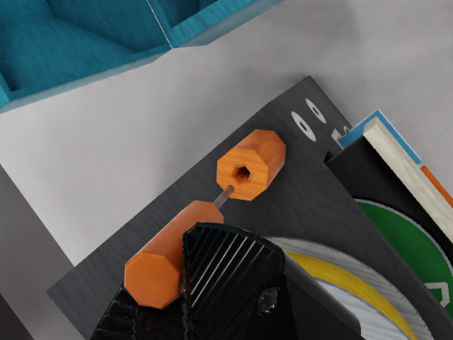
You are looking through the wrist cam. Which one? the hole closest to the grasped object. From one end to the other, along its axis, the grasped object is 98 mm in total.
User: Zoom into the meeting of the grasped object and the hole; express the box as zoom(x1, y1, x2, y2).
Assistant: zoom(170, 140, 270, 240)
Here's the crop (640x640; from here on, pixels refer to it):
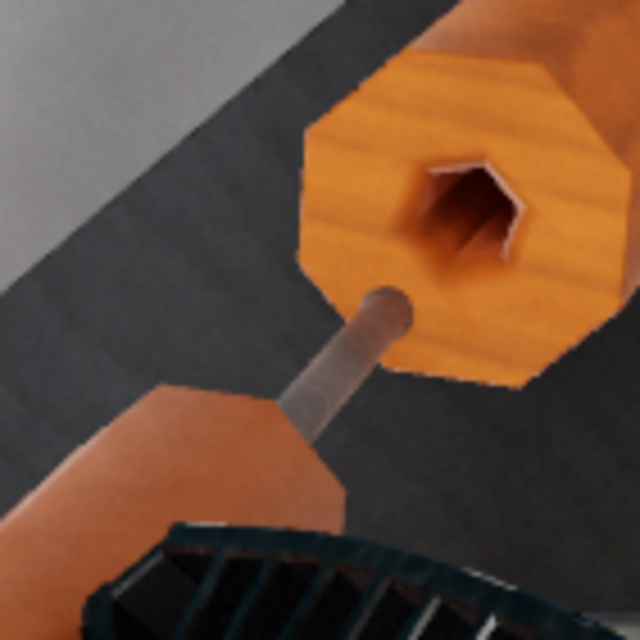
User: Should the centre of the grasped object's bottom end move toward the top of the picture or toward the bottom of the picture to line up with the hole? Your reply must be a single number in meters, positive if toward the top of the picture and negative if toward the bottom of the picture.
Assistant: 0.0042
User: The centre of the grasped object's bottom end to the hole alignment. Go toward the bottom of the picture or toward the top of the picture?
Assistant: Up
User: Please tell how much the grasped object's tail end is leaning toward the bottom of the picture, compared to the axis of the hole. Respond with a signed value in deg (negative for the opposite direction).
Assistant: -3
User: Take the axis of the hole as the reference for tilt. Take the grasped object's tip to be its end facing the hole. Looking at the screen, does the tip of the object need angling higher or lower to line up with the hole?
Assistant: Higher
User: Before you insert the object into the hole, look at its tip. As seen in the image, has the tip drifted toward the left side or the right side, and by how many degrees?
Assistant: The left side, 4 degrees
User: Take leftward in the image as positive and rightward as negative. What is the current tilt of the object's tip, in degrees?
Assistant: 4°
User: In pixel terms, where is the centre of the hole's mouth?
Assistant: (461, 219)
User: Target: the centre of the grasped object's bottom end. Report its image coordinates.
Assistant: (392, 307)
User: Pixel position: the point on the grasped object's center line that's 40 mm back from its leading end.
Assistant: (246, 477)
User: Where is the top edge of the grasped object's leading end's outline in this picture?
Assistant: (392, 280)
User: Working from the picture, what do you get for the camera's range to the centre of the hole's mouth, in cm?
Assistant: 22.6 cm
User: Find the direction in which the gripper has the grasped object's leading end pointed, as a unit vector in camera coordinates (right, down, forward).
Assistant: [0.20, -0.19, 0.96]
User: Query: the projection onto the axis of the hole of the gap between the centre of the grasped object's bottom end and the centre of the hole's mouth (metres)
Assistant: 0.0069 m
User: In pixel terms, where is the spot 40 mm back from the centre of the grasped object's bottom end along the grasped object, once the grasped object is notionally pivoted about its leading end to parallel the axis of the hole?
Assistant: (197, 516)
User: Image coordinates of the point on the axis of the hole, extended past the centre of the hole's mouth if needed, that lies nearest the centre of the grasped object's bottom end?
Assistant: (435, 247)
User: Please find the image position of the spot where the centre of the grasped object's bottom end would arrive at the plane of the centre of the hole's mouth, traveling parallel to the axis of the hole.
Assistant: (419, 278)
